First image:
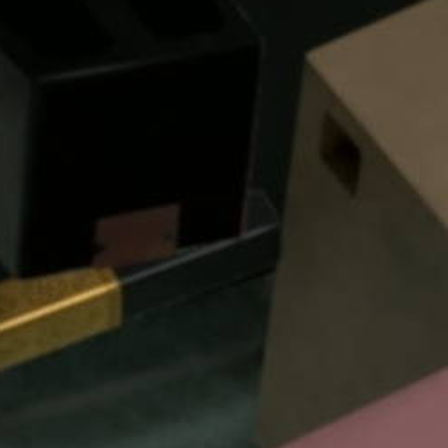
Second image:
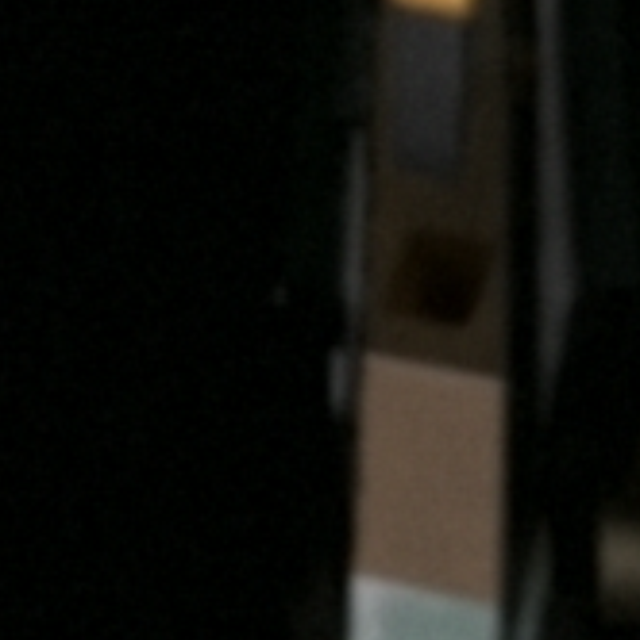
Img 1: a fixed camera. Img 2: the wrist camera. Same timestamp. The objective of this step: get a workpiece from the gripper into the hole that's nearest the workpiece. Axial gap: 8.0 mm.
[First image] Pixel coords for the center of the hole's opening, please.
(340, 154)
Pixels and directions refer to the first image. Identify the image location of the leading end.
(273, 224)
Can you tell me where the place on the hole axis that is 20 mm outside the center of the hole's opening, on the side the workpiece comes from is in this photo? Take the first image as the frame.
(169, 231)
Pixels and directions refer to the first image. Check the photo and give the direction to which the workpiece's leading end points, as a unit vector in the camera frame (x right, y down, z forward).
[0.89, -0.34, 0.31]
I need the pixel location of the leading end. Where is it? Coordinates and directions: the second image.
(434, 148)
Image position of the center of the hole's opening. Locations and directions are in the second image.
(438, 276)
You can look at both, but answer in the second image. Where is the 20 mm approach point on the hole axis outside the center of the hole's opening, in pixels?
(409, 100)
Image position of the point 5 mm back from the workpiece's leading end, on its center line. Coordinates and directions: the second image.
(437, 102)
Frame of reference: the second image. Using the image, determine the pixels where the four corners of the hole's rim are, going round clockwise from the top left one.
(408, 224), (498, 241), (469, 330), (376, 312)
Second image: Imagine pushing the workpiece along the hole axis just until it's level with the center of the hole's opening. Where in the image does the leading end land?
(445, 216)
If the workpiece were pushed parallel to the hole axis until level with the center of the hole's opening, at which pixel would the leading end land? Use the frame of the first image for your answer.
(340, 193)
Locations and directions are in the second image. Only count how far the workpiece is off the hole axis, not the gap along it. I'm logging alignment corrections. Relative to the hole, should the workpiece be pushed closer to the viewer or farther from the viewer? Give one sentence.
It should be pushed closer to the viewer.
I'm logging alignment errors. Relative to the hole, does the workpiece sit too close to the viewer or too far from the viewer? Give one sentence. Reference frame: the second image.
It sits too far from the viewer.
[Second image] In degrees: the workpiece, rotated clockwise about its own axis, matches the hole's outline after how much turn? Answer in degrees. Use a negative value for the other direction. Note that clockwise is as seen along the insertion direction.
+2
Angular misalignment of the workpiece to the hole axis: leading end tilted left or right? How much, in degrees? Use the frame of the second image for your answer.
Left, 7°
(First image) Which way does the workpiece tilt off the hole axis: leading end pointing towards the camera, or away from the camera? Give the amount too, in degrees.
Towards, 6°
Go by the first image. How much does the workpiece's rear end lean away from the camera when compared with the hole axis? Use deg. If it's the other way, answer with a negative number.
+6
